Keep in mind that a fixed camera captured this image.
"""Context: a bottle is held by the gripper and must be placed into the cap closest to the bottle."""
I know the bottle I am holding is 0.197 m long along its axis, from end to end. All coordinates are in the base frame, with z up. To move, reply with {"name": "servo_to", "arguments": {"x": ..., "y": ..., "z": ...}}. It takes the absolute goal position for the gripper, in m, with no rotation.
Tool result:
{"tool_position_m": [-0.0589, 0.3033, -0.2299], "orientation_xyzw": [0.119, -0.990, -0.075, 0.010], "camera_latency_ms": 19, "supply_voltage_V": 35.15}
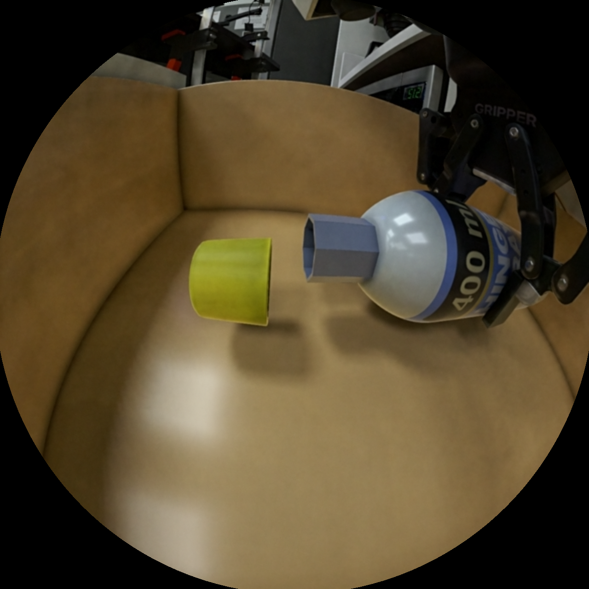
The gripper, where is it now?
[-0.0589, 0.3033, -0.2299]
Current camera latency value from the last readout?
19 ms
